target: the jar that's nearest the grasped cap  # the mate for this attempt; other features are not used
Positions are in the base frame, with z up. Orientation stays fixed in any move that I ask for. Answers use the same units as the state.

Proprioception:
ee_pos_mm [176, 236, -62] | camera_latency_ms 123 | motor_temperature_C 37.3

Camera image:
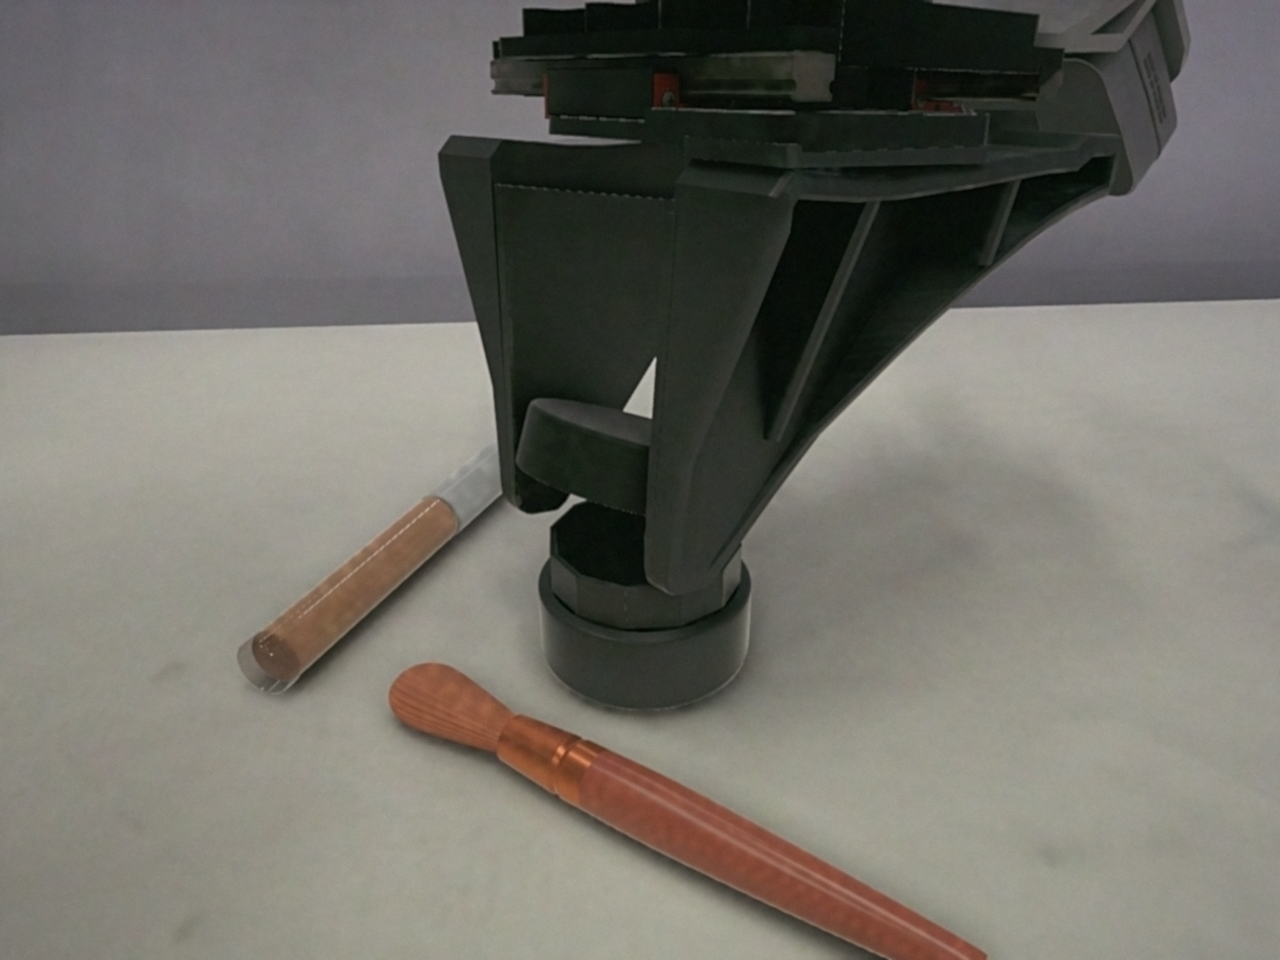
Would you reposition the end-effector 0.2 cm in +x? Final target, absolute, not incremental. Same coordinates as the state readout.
[178, 236, -62]
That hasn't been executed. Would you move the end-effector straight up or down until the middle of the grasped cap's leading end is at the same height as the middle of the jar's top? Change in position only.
[0, 0, -11]
